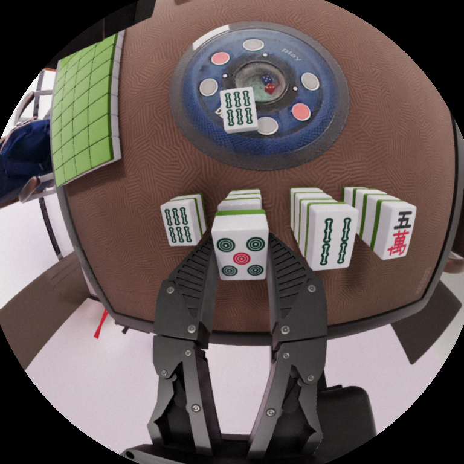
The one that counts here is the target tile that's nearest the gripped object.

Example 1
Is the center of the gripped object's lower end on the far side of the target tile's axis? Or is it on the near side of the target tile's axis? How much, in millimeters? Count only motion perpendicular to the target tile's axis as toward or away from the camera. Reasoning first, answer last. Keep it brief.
Leading end at (242,236), target tile at (240,232)
Gap along the axis ≈ 9.0 mm
Pushed straight on, it lands at (242,232)
Its miss has a component of 0.6 px to the near side
Scale that way ≈ 1.08 px/mm
Offset = 0.6 / 1.08 = 0.6 mm
Answer: Near side, 0.6 mm
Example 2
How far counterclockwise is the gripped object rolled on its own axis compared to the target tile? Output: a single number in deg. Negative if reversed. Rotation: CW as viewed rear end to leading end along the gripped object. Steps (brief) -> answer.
Across its leading end, its midline runs from (219,237) to (264,235)
Matched to the target tile, that would run from (220,237) to (264,235)
So it's rolled about 2° clockwise
Answer: -2
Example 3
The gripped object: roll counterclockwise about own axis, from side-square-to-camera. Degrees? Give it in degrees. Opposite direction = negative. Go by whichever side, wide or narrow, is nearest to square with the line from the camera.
4
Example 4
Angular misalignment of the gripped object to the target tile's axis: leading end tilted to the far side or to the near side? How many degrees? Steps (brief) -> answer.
If it were straight, the gripped object would be seen about 25° from end-on
It's seen about 38° from end-on
Its rear end leans 38 - 25 = 13° to the far side, so its leading end points to the near side
Answer: Near side, 13 degrees
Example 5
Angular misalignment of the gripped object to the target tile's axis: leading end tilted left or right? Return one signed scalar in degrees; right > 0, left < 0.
-7
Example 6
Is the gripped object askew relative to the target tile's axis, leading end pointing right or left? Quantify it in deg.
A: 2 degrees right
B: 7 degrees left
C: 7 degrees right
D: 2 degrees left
B
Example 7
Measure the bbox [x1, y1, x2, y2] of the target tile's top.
[216, 202, 262, 257]
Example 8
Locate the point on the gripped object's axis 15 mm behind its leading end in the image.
(241,249)
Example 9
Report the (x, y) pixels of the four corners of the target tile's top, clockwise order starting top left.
(216,205), (260,202), (262,257), (223,257)
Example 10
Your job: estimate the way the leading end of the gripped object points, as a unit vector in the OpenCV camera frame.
[0.06, -0.59, 0.81]
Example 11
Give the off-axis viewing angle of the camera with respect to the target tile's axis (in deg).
23 degrees
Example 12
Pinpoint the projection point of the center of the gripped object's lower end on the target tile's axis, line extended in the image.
(239,236)
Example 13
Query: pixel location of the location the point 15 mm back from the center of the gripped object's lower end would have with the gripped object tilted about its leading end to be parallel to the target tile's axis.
(240,245)
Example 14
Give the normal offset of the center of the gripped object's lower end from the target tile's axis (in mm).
1.7 mm
